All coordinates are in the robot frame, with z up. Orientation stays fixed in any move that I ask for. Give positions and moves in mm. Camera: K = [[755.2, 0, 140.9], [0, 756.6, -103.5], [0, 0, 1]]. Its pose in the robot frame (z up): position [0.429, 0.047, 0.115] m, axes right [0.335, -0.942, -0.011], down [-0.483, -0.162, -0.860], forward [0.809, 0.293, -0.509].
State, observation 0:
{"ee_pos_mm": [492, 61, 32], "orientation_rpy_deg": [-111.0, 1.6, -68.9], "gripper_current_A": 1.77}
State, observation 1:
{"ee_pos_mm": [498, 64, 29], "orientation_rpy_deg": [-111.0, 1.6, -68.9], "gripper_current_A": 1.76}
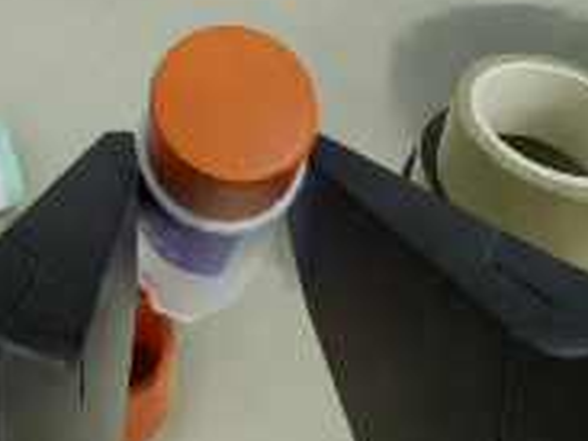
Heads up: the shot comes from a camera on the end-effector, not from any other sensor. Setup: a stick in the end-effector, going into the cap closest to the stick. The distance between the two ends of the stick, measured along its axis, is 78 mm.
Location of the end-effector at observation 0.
[492, 61, 32]
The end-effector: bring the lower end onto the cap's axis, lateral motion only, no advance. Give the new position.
[487, 73, 29]
